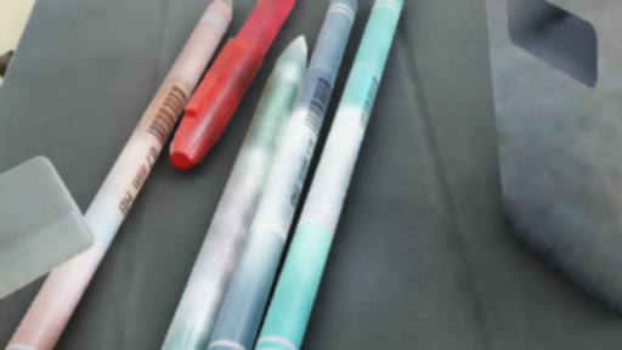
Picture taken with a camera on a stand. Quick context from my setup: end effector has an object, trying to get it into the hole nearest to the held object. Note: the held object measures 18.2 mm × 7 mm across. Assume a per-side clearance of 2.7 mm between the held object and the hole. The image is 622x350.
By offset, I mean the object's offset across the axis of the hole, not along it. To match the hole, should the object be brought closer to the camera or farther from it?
Farther
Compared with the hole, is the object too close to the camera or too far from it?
Too close
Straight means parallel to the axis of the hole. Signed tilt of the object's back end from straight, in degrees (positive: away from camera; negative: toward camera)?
+3°
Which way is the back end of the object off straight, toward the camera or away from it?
Away from the camera, by 3°.
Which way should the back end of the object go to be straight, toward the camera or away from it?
Toward the camera, by 3°.
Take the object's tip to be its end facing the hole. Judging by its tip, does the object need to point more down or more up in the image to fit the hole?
down
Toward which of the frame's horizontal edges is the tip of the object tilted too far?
Toward the top edge
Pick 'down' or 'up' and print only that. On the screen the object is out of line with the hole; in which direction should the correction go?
down
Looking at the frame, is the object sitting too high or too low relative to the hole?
Too high
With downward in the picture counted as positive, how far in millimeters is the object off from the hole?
-9 mm
